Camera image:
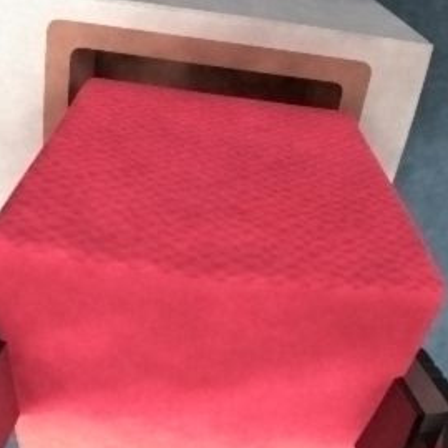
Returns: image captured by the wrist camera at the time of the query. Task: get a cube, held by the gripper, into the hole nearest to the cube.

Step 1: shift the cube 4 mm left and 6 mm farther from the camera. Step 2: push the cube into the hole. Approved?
No. That move goes the wrong way. Move the cube 4 mm left and 6 mm closer to the camera. Then push it straight in.
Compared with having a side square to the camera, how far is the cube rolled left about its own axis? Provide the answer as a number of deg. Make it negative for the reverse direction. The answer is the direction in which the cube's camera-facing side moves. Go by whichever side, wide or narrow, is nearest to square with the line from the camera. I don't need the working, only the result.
-6
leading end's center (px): (204, 206)
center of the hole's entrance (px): (191, 185)
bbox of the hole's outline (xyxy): [64, 45, 345, 288]
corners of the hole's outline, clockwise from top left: (69, 45), (345, 83), (288, 288), (64, 261)
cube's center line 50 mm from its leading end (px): (199, 339)
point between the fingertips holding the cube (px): (196, 345)
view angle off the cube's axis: 34°
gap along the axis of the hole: 2 mm
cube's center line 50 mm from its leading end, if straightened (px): (203, 341)
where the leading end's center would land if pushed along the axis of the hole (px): (204, 203)
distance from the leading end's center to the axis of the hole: 7 mm
